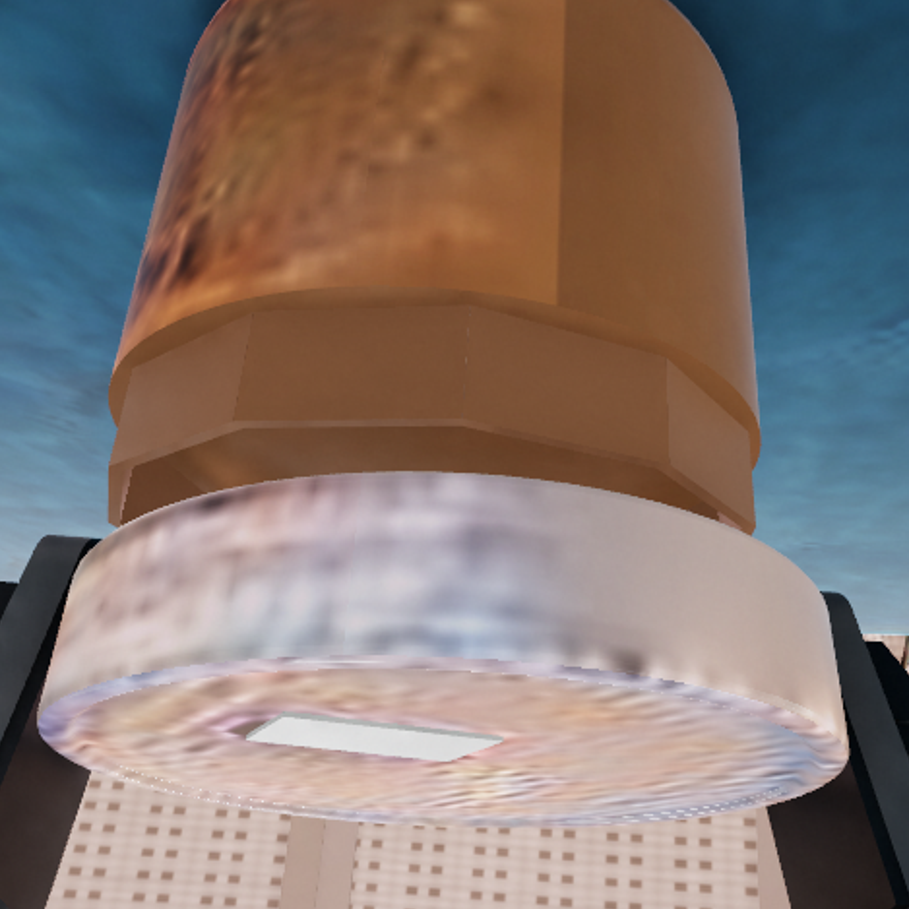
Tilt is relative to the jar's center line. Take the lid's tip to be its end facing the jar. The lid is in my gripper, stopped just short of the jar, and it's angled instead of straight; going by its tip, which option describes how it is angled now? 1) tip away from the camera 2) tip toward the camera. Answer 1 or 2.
1
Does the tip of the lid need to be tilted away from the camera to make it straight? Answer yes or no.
no
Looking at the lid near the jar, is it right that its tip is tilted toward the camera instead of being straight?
No
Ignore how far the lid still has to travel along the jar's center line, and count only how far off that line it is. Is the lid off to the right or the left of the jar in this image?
The right
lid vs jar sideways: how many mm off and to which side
3.3 mm, right
